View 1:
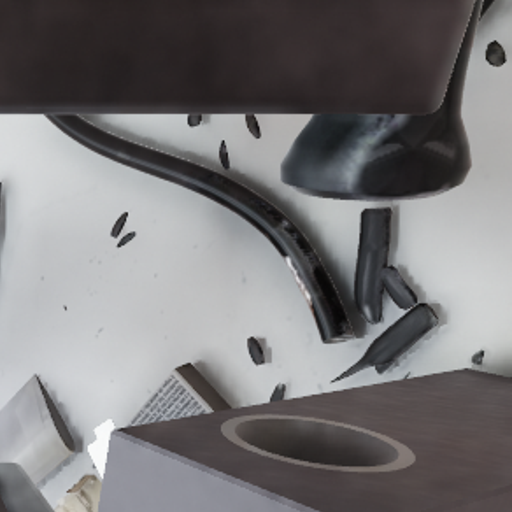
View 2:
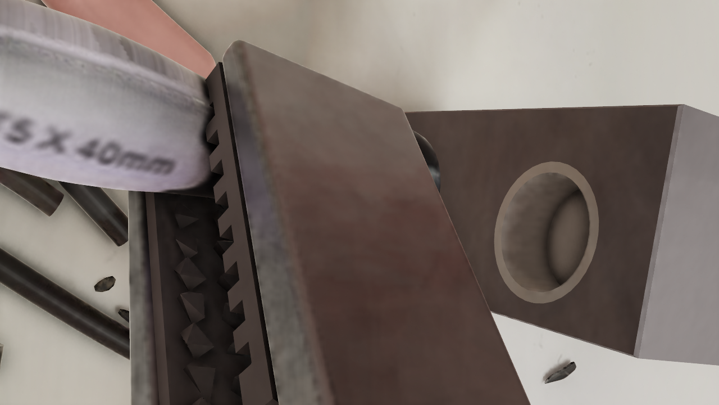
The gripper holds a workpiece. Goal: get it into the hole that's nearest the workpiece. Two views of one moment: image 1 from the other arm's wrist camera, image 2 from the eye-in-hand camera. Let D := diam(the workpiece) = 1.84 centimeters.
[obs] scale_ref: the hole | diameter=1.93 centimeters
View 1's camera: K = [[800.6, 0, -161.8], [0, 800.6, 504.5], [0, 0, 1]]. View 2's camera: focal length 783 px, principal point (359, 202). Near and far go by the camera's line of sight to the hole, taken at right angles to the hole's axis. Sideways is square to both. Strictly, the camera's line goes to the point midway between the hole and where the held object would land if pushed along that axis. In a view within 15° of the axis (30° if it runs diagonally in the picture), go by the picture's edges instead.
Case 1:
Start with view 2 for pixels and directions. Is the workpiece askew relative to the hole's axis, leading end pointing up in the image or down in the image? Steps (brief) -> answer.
Leading end at (398, 197)
30 mm back along its center line: (203, 141)
If it were straight, that would be at (186, 155)
The difference has a component of 15.9 px up in the image
At about 8.85 px/mm, that's 15.9 / 8.85 = 1.8 mm
Its back end leans asin(1.8 / 30) = 3° that way, so its leading end points down in the image
Answer: down

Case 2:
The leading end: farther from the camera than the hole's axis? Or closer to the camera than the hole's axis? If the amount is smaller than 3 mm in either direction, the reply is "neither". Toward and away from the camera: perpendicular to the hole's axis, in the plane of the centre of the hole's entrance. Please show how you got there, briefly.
View 2: leading end at (398, 197), hole at (542, 231)
View 1: leading end at (365, 190), hole at (313, 440)
Let g be the gap along the axis, d the offset away from view 2's camera, and s the offset downward in view 2
s ≈ -0.8 mm
In view 2 it looks 19.4 mm out along the axis: 0.72 g + 0.7 d = 19.4
In view 1 it looks 28.8 mm out along the axis: 0.96 g + 0.23 d + 0.15 s = 28.8
Solving: g = 31.2 mm, d = -4.3 mm
Answer: closer

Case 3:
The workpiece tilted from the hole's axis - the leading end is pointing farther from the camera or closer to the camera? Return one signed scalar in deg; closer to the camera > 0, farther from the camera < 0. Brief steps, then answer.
If it were straight, the workpiece would be seen about 56° from end-on
It's seen about 49° from end-on
Its back end leans 56 - 49 = 7° closer to the camera, so its leading end points farther from the camera
Answer: -7

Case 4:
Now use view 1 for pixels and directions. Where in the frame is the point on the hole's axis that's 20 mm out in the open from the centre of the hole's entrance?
(355, 287)

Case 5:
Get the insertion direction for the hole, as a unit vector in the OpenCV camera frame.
[-0.02, 0.91, 0.41]

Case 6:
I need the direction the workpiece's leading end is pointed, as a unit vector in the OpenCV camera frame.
[0.08, 0.86, 0.50]

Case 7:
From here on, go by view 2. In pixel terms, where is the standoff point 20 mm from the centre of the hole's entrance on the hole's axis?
(444, 212)

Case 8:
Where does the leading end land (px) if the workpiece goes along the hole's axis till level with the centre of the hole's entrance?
(562, 230)

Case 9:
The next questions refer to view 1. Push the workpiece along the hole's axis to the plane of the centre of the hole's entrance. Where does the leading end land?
(297, 446)
